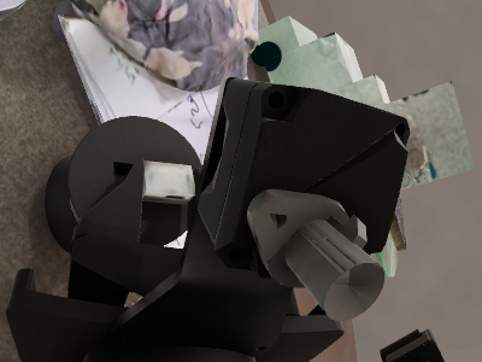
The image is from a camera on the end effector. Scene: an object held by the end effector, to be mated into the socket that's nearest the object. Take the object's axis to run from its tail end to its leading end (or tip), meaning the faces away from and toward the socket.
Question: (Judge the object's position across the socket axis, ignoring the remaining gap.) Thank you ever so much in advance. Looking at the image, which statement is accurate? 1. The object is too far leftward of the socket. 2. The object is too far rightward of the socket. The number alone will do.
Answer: 2
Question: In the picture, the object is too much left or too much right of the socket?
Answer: Too much right
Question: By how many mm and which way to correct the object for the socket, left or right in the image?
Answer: 12.3 mm left
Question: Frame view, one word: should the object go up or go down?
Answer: up
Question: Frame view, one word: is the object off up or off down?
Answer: down
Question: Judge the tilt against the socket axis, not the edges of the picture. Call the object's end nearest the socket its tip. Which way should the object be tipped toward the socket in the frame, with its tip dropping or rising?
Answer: rising
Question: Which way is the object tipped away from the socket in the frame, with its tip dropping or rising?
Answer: dropping
